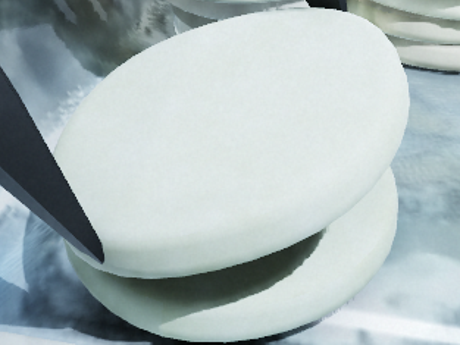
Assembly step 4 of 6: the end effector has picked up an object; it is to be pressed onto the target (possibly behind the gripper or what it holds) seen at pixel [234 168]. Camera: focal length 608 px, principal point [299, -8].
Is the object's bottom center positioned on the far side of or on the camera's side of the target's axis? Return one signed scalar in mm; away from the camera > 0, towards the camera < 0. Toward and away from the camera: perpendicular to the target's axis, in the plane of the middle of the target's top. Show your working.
Bottom at [235, 129], target at [234, 168]
Gap along the axis ≈ 14.8 mm
Pushed straight on, it lands at [236, 184]
Its miss has a component of 16.0 px towards the camera
Scale that way ≈ 2.96 px/mm
Offset = 16.0 / 2.96 = 5.4 mm
=> -5.4
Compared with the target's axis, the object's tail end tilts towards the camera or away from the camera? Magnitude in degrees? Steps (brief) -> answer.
Bottom at [235, 129]
10 mm back along its center line: [221, 92]
If it were straight, that would be at [234, 89]
The difference has a component of 0.8 px towards the camera
At about 2.63 px/mm, that's 0.8 / 2.63 = 0.3 mm
Its tail end leans asin(0.3 / 10) = 2° that way, so its bottom points away from the camera
=> towards, 2 deg
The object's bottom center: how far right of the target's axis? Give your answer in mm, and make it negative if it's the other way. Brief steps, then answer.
Bottom at [235, 129], target at [234, 168]
Gap along the axis ≈ 14.8 mm
Pushed straight on, it lands at [236, 184]
Its miss has a component of 1.0 px right
Scale that way ≈ 4.43 px/mm
Offset = 1.0 / 4.43 = 0.2 mm
=> +0.2
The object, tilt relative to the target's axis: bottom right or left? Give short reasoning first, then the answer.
Bottom at [235, 129]
10 mm back along its center line: [221, 92]
If it were straight, that would be at [234, 89]
The difference has a component of 13.3 px left
At about 4.88 px/mm, that's 13.3 / 4.88 = 2.7 mm
Its tail end leans asin(2.7 / 10) = 16° that way, so its bottom points right
=> right
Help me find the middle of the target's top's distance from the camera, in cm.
14.7 cm
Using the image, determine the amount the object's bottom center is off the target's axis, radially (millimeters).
5.4 mm
